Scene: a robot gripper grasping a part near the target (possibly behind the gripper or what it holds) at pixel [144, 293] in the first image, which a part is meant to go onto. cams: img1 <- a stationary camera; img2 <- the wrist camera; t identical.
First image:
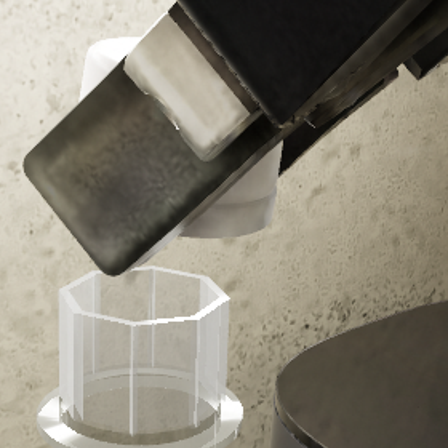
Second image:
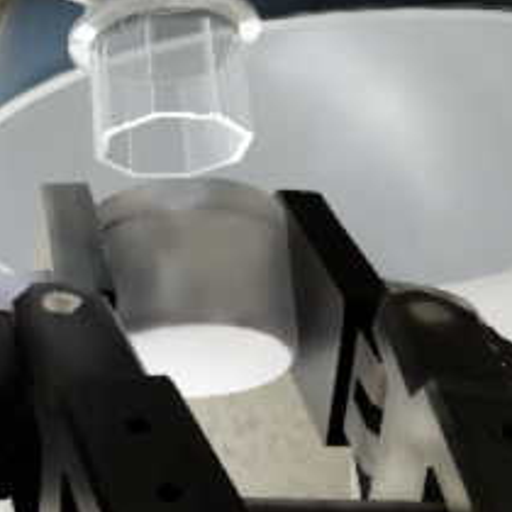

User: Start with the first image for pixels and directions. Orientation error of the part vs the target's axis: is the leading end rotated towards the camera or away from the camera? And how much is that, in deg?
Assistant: Away, 2.4 degrees
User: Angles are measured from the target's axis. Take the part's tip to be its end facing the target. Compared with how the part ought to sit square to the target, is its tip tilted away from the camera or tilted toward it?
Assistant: Away from the camera
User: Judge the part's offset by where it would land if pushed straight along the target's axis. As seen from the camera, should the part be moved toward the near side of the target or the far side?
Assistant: far
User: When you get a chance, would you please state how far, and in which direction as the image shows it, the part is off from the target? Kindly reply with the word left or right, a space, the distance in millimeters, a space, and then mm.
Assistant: right 3.8 mm
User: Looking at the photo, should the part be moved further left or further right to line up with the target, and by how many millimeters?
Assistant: Further left, 3.8 mm
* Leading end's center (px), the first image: (170, 200)
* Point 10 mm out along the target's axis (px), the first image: (144, 231)
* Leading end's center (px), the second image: (181, 228)
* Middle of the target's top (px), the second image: (172, 147)
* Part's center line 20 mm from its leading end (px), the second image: (192, 351)
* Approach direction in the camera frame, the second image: [-0.01, -0.88, 0.48]
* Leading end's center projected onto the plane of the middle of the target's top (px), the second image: (174, 136)
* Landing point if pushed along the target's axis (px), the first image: (168, 296)
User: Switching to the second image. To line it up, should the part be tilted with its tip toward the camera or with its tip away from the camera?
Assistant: Tilt it 8.1° with its tip toward the camera.
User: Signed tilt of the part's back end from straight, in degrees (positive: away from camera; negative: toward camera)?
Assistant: -8.1°
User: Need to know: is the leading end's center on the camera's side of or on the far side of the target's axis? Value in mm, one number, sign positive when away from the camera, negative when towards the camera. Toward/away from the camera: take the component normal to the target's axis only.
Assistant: -4.1
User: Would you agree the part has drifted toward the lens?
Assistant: Yes
